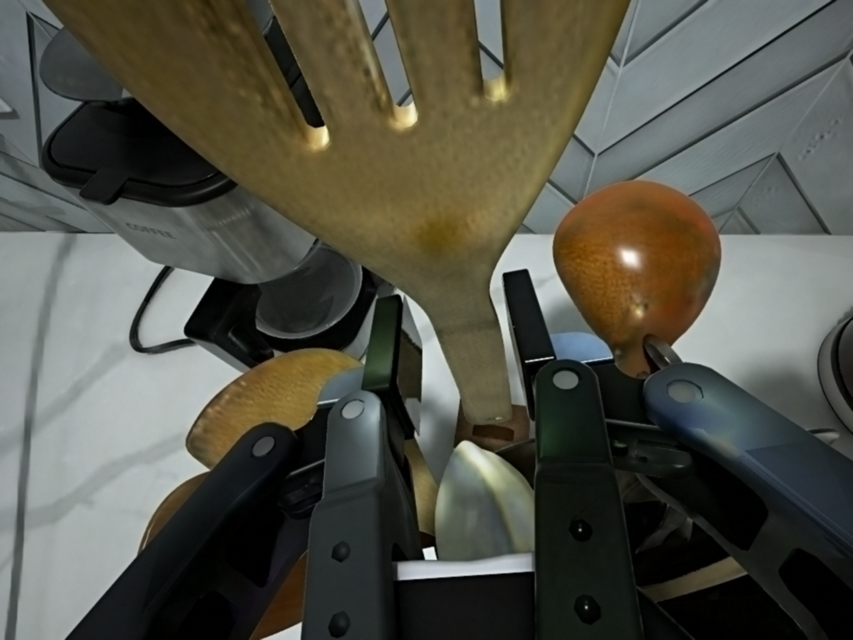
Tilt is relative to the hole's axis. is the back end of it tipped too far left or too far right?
left

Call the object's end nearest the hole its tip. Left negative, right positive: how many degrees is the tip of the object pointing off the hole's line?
4.9°

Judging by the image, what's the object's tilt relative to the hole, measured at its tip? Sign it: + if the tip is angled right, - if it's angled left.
4.9°

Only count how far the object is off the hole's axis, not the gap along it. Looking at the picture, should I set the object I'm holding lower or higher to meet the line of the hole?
higher

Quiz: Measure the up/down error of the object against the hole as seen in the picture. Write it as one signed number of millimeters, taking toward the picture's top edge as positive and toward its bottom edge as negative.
-5 mm

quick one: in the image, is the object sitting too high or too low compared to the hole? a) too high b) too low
b

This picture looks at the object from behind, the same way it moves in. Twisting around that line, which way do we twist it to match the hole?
Clockwise.

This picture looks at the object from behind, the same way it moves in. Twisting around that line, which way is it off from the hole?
Counterclockwise.

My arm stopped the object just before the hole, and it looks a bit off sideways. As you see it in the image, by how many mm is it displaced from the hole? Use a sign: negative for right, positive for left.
+3 mm

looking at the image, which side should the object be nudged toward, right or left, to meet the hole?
right

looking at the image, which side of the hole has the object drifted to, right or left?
left

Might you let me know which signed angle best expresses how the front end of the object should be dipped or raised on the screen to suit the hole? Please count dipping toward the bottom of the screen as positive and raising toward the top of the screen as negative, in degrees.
+4.8°

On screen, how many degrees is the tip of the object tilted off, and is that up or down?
4.8°, up

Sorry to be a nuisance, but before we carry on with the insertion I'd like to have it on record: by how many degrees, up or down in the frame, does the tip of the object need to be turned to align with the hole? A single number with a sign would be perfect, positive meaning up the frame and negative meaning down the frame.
-4.8°
